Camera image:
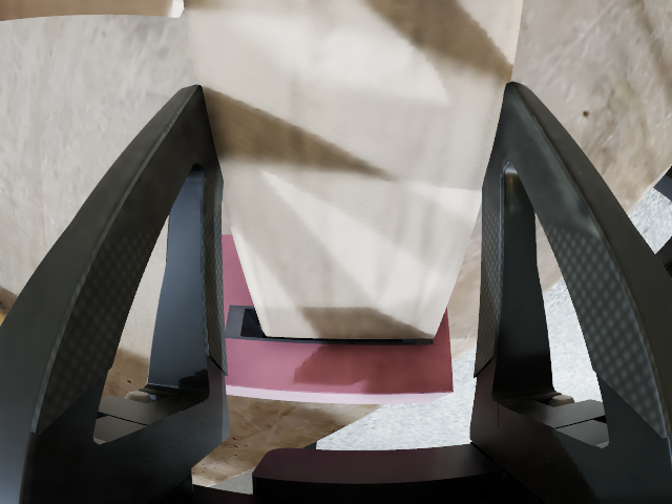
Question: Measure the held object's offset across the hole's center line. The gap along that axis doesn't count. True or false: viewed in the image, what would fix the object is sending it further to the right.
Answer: False

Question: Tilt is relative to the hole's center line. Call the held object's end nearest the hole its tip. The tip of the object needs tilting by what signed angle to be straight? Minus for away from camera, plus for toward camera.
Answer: -16°

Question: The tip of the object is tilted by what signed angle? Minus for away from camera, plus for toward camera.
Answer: +16°

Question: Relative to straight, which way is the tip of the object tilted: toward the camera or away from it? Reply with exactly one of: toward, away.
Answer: toward

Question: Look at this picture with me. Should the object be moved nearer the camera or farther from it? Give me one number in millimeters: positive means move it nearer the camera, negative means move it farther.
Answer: -2.9 mm

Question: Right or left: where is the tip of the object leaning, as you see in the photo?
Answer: left

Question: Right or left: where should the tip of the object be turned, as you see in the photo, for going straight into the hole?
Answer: right

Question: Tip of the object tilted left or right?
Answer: Left
